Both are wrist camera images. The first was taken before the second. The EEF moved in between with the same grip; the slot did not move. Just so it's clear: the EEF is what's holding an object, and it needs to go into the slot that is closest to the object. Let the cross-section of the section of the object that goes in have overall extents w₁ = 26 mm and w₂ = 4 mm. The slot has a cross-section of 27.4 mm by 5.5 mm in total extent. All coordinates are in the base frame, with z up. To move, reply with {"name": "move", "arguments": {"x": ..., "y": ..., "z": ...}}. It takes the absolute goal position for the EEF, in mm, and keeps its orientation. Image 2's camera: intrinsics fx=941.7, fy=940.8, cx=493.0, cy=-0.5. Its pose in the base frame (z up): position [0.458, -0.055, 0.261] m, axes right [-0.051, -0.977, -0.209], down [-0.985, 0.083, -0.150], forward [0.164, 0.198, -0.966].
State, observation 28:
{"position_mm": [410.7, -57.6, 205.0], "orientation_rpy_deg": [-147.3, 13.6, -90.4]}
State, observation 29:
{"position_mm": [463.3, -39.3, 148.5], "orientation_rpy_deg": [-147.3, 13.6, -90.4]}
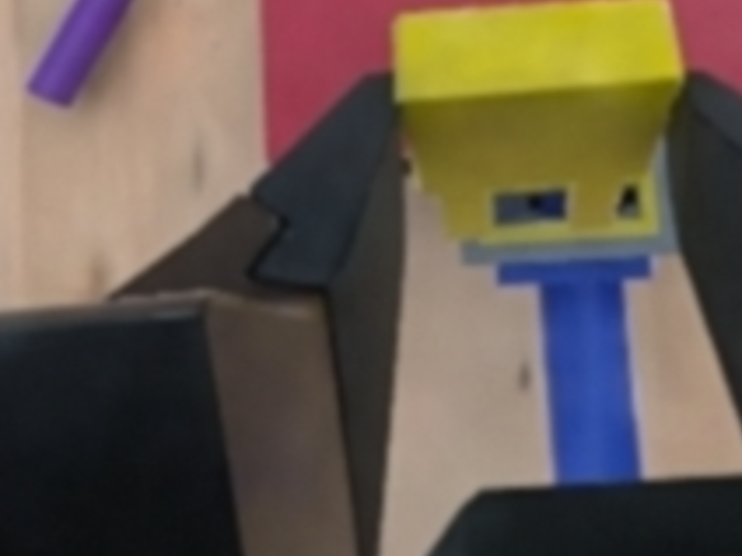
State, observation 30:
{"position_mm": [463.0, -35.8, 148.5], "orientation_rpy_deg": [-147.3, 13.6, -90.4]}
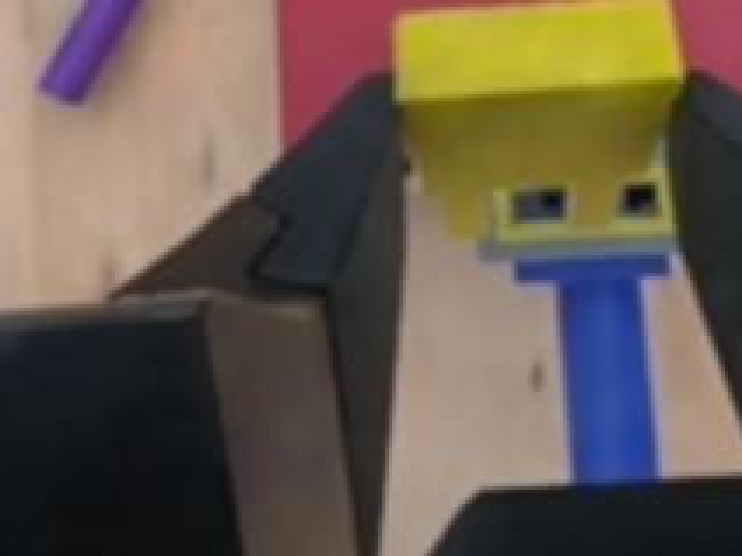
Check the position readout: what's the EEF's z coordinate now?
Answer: 148.5
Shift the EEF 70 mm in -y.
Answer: {"name": "move", "arguments": {"x": 463.0, "y": -105.8, "z": 148.5}}
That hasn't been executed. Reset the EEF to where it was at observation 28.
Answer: {"name": "move", "arguments": {"x": 410.7, "y": -57.6, "z": 205.0}}
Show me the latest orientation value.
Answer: [-147.3, 13.6, -90.4]
